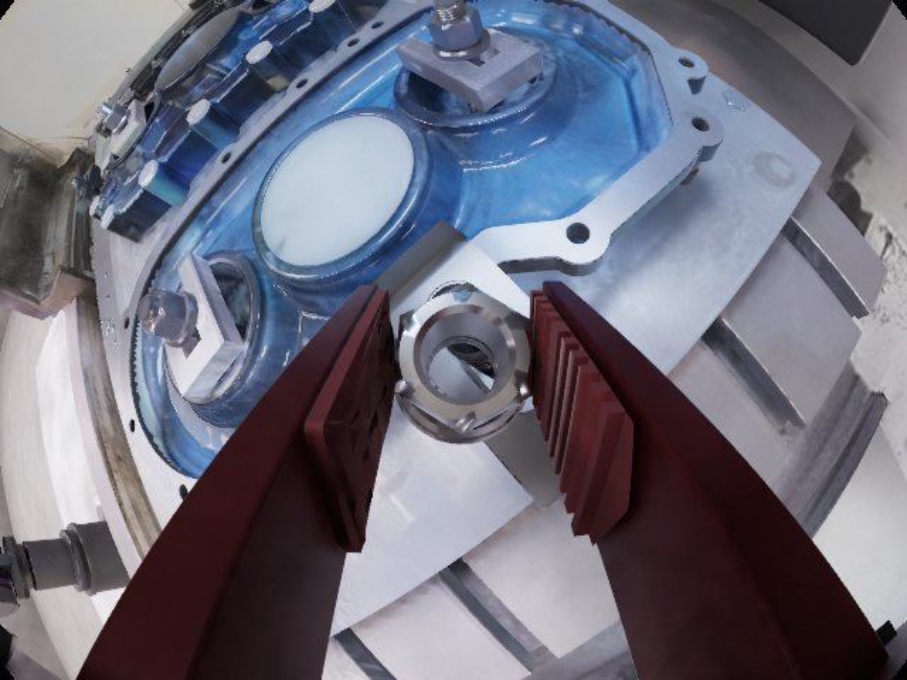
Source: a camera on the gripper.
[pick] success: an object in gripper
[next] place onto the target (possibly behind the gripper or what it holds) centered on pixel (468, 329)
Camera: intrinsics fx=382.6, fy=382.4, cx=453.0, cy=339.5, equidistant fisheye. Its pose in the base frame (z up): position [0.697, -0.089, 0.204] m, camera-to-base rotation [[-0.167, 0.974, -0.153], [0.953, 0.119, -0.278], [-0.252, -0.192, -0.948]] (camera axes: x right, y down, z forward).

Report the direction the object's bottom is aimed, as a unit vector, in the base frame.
[0.08, -0.24, -0.97]
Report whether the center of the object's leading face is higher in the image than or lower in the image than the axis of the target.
lower
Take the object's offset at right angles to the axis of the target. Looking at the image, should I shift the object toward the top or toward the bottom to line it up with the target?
Shift it toward the top of the image.
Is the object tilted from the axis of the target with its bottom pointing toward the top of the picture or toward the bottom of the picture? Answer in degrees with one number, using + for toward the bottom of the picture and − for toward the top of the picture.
2
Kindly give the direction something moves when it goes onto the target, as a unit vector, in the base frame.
[0.00, 0.00, -1.00]
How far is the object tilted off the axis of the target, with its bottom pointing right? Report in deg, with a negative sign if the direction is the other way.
-15
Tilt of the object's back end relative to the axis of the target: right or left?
right
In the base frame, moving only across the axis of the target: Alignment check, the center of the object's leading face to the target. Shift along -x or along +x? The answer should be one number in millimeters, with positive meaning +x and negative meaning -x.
-11.9
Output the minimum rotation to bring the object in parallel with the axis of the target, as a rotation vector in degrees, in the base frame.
[14, 5, 0]
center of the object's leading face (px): (461, 374)
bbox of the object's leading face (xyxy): [393, 309, 528, 443]
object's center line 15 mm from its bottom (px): (463, 363)
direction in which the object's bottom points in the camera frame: [0.00, 0.23, 0.97]
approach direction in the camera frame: [0.25, 0.19, 0.95]
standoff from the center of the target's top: 5.8 mm
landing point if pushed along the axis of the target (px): (466, 377)
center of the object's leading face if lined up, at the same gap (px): (462, 324)
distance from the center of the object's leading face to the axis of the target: 12.0 mm
